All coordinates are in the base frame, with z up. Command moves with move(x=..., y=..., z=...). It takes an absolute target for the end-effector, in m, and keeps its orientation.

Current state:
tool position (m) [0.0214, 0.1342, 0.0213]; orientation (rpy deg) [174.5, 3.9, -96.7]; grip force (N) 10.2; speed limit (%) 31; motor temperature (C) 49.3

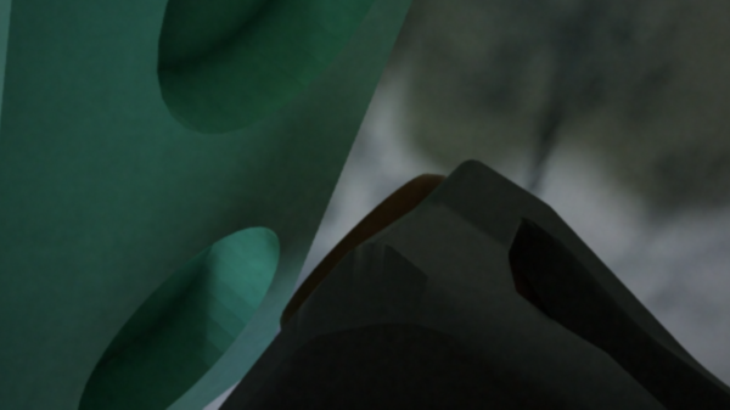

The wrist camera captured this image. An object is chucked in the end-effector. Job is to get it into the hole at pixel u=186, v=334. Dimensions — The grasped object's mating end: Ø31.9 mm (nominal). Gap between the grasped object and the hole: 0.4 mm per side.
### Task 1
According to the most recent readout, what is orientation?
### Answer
[174.5, 3.9, -96.7]
